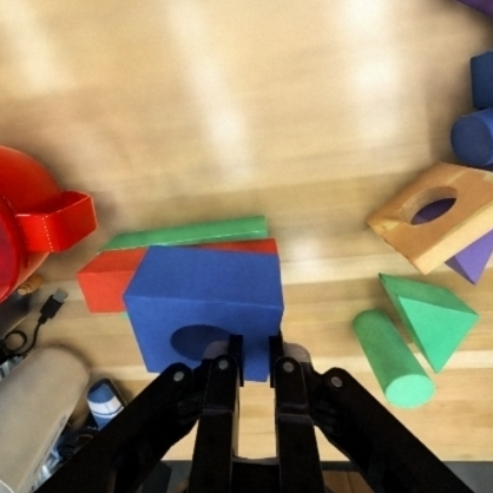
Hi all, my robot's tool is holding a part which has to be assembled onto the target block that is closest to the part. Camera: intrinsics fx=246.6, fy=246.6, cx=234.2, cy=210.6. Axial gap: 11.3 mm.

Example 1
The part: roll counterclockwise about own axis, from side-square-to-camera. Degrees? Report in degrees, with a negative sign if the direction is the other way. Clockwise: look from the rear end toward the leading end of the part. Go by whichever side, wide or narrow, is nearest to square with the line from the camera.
+6
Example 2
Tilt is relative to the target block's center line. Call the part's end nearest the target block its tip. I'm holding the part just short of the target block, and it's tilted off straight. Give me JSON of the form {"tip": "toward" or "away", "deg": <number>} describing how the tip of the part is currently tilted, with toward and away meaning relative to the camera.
{"tip": "toward", "deg": 13}
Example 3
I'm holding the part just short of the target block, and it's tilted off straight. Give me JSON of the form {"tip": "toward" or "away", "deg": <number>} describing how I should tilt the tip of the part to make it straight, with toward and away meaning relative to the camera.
{"tip": "away", "deg": 13}
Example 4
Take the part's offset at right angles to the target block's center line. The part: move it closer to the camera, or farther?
Farther
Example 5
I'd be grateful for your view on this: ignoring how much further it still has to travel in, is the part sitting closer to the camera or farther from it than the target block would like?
closer
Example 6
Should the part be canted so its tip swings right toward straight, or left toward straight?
Right
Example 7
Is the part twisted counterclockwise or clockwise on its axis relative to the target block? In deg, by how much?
Clockwise, 10 degrees
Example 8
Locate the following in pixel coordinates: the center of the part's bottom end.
[214, 290]
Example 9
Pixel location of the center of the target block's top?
[177, 290]
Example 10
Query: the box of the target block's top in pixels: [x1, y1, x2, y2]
[74, 261, 283, 315]
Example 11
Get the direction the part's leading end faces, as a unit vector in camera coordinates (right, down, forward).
[0.06, -0.55, 0.83]
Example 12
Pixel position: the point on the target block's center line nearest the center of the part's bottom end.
[173, 301]
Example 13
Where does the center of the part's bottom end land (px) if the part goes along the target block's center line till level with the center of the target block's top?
[216, 280]
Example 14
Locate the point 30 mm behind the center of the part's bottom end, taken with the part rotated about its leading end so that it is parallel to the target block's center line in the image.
[206, 325]
